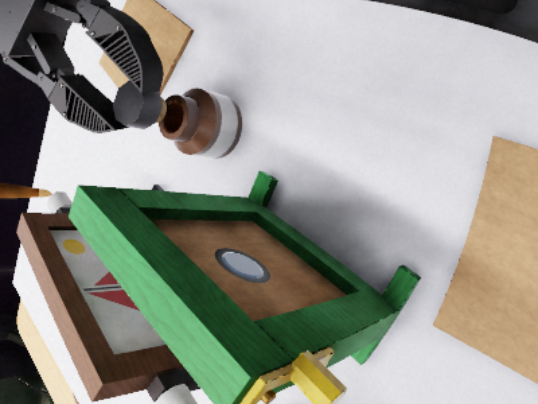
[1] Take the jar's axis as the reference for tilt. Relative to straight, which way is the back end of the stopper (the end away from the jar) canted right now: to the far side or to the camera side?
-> Camera side

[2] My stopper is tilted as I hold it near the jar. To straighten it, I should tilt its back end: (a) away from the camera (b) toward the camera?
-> a

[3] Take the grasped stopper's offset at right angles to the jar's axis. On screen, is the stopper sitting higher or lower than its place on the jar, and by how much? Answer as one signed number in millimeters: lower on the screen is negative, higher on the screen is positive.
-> +2.8 mm
